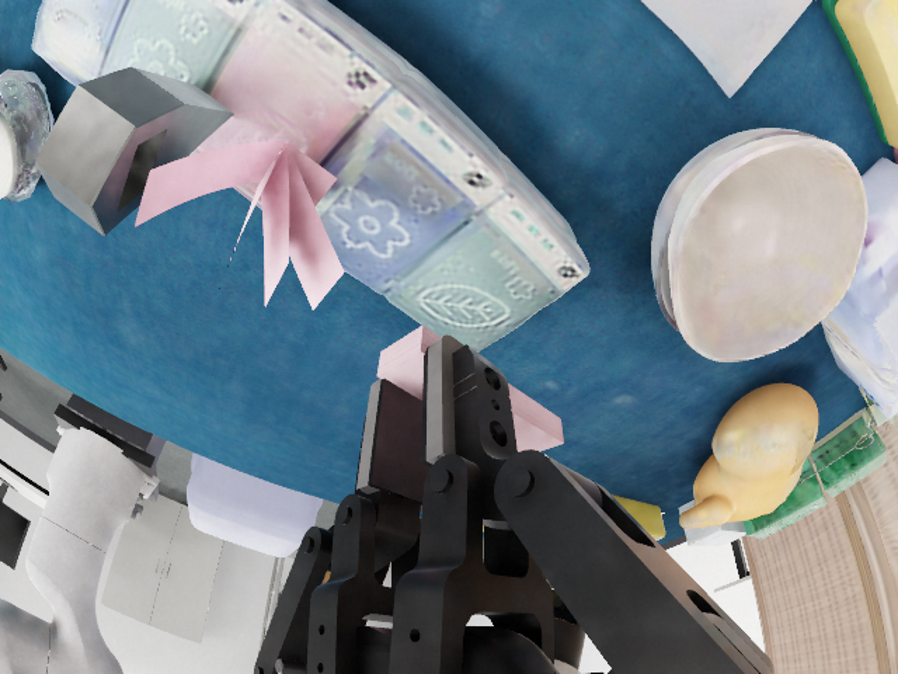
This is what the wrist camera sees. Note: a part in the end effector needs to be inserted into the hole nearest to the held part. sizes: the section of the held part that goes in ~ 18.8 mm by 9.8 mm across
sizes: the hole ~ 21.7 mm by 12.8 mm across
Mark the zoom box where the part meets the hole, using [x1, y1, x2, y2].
[40, 70, 530, 560]
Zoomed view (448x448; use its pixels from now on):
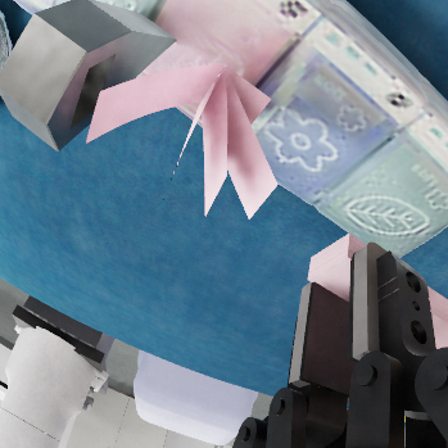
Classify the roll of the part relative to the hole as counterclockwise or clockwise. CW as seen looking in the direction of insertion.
counterclockwise
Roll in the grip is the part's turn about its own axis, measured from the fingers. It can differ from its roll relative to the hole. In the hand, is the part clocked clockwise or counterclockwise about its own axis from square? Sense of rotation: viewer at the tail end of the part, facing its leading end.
counterclockwise
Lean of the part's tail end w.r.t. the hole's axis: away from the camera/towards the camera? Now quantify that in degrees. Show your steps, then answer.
If it were straight, the part would be seen about 113° from end-on
It's seen about 118° from end-on
Its tail end leans 118 - 113 = 5° away from the camera, so its leading end points towards the camera
=> away, 5 degrees
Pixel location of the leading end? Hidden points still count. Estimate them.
x=327, y=257
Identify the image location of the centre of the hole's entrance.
x=91, y=91
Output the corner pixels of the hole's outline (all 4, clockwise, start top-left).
x=88, y=68, x=116, y=53, x=94, y=110, x=69, y=130
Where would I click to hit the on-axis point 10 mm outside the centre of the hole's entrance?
x=116, y=109
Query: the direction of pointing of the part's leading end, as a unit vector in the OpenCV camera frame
[-0.69, -0.48, -0.55]
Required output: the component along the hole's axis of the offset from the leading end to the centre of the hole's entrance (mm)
87.8 mm
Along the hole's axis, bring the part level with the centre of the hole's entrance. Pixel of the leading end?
x=88, y=92
